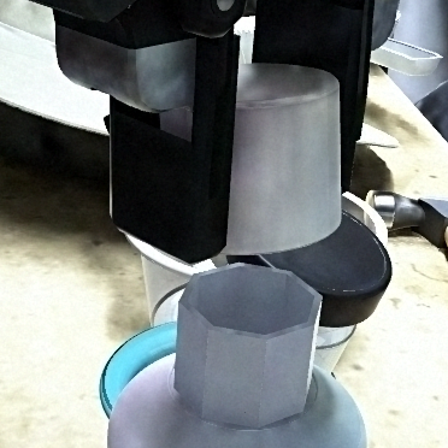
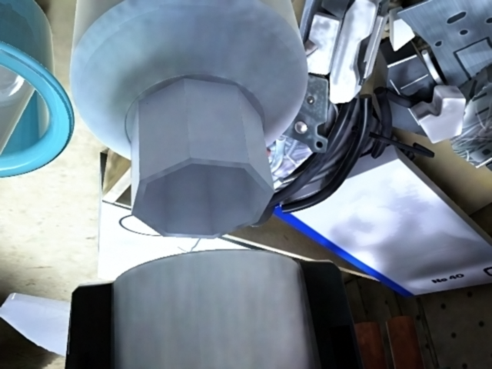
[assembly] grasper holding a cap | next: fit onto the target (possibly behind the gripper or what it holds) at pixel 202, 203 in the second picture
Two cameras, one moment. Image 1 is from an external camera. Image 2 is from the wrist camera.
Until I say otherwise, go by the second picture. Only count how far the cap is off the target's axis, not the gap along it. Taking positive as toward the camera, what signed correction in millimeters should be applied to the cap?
+2.2 mm

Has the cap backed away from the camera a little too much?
Yes

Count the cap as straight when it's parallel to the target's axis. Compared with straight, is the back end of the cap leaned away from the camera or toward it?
Away from the camera

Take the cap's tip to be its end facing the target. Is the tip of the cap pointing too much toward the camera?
Yes

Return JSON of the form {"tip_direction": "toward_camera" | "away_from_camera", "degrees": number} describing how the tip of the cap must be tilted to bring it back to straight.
{"tip_direction": "away_from_camera", "degrees": 9.8}
